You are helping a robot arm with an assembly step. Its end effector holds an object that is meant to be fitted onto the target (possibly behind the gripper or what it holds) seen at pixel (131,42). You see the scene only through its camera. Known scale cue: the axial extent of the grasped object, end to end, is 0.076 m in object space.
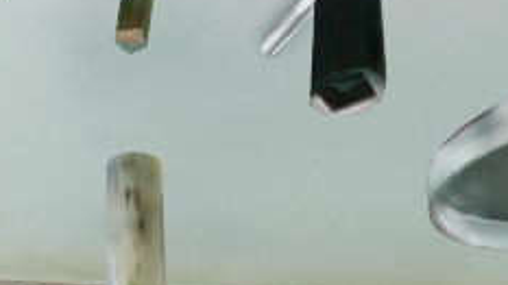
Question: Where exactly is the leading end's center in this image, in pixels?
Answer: (134, 167)
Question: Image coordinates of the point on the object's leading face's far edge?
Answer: (132, 181)
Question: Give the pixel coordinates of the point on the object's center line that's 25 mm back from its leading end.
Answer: (135, 270)
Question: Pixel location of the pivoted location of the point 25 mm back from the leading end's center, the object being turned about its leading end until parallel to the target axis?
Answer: (124, 270)
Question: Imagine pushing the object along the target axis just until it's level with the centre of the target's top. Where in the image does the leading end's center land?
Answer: (145, 43)
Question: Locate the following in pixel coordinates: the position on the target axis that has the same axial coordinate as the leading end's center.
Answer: (118, 165)
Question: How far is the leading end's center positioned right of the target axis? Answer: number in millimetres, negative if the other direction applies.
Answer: 3.5
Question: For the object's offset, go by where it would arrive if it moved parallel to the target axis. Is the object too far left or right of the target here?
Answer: right
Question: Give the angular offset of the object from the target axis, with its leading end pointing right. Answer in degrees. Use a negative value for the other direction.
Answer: -5.2
